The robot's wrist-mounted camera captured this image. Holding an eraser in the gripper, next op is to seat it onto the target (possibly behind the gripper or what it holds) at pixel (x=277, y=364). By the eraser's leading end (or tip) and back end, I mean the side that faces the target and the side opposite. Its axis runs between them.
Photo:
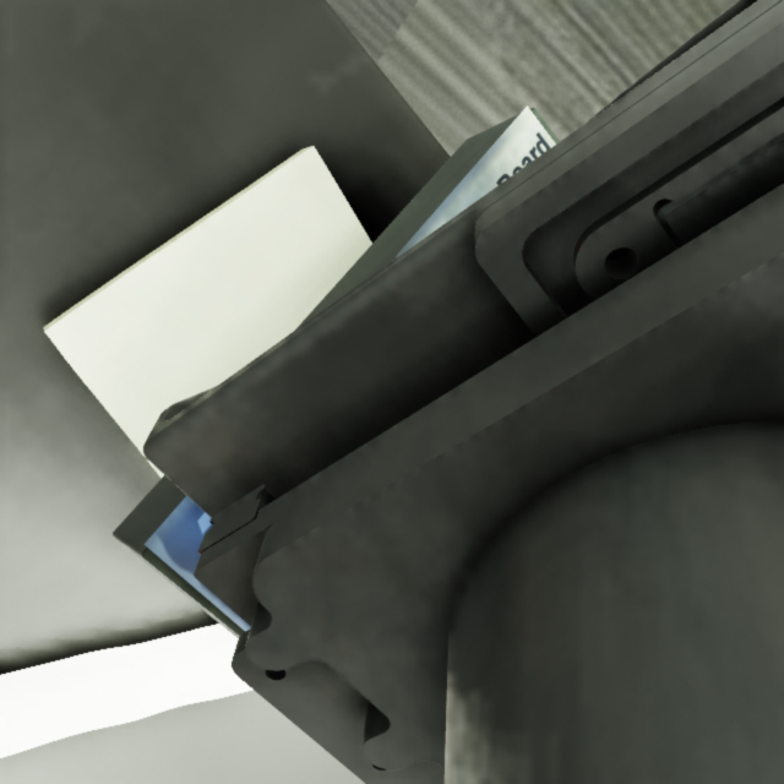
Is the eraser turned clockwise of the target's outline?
No.
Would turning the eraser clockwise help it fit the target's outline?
Yes.
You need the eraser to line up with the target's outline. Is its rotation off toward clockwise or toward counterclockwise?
It's off toward counterclockwise.
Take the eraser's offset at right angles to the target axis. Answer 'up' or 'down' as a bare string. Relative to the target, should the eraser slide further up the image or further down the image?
up
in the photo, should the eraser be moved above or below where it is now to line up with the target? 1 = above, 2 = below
1
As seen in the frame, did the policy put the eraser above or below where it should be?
Below
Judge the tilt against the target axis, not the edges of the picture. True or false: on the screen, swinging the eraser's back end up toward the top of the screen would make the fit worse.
True
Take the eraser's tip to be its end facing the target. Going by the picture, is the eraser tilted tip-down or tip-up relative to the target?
tip-down
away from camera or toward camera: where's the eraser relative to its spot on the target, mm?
away from camera, 19.1 mm
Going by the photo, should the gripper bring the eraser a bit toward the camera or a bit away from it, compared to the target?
A bit toward the camera, 19.1 mm.
